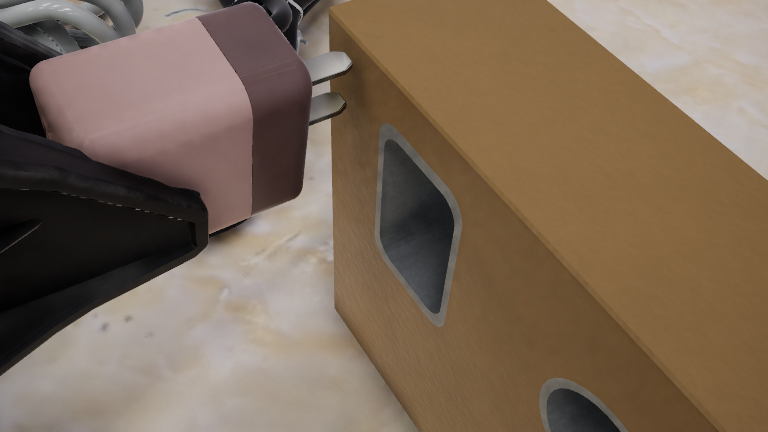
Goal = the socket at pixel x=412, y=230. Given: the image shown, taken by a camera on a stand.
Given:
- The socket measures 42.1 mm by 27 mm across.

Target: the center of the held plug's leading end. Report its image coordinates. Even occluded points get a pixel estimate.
[345, 80]

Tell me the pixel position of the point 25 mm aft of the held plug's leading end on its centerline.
[243, 116]

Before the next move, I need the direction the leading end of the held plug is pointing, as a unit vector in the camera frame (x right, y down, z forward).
[0.83, -0.37, 0.41]

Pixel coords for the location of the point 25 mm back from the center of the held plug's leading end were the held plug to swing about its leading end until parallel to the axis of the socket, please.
[243, 119]

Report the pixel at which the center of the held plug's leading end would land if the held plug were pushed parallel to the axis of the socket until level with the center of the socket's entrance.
[353, 77]

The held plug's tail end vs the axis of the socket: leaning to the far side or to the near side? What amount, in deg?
near side, 3°

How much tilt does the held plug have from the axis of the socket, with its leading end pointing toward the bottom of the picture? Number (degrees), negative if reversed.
1

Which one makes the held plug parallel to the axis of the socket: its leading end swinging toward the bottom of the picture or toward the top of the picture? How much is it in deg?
up, 1°

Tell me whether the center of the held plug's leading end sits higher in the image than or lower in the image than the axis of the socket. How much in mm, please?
higher, 37.0 mm

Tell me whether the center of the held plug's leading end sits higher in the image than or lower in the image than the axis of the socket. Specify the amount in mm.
higher, 37.0 mm

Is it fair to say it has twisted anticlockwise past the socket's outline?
No

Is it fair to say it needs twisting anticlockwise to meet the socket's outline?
Yes

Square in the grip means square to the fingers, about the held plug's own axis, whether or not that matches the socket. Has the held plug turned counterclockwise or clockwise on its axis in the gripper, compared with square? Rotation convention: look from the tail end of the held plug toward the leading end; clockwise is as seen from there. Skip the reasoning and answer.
clockwise
